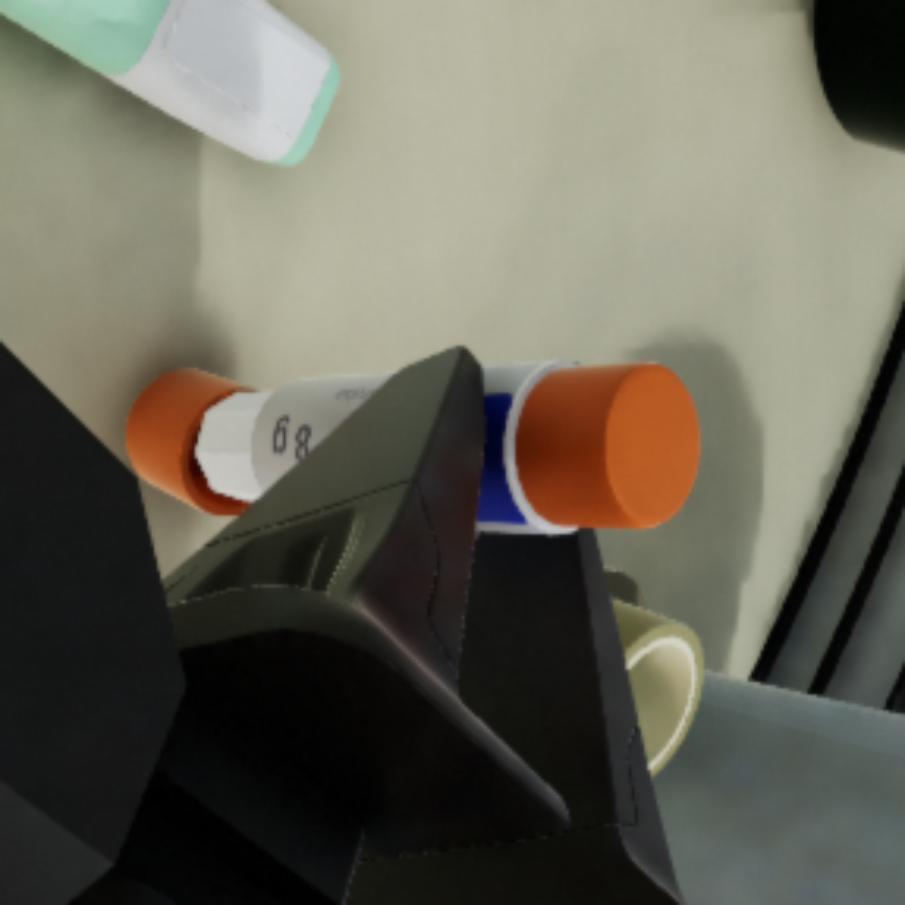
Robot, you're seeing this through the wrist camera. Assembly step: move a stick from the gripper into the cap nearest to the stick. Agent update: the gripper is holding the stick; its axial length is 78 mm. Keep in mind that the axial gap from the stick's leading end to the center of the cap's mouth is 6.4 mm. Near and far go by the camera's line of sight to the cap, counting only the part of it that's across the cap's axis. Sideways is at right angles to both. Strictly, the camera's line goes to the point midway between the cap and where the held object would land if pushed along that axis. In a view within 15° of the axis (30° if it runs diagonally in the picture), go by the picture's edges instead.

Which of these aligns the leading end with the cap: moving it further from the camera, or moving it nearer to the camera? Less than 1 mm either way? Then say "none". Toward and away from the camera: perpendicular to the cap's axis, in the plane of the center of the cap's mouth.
Further
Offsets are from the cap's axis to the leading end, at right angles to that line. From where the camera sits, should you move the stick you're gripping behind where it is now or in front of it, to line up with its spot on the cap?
Behind
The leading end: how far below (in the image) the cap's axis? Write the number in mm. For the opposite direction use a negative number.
-1.2
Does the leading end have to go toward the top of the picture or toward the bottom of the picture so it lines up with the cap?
Down
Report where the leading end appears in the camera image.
x=240, y=446
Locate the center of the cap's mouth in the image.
x=237, y=453
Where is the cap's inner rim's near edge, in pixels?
x=193, y=435
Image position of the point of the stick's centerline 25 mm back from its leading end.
x=345, y=448
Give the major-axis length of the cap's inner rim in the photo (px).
115
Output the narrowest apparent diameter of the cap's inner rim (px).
91
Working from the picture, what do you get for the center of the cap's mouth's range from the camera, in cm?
21.0 cm
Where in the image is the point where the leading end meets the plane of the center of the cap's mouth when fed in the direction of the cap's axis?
x=218, y=437
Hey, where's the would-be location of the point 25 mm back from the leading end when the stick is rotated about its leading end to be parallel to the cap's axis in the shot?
x=341, y=487
